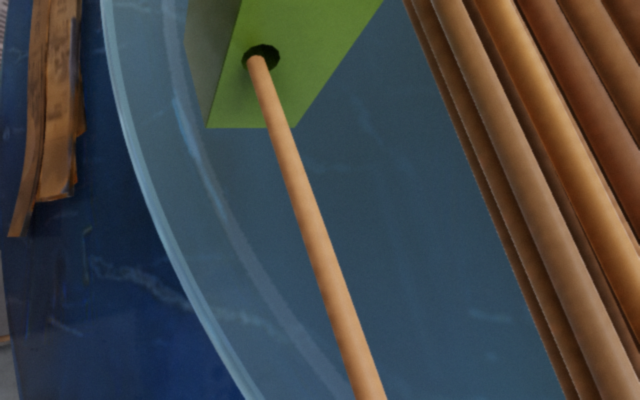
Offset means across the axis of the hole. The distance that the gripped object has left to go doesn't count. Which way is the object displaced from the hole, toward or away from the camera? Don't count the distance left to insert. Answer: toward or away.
toward
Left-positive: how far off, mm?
1.7 mm
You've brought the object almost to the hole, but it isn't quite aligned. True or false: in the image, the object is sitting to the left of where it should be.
True
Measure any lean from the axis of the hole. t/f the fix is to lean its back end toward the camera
true
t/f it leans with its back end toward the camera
false
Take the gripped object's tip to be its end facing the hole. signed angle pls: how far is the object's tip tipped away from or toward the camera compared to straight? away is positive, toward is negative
-2°
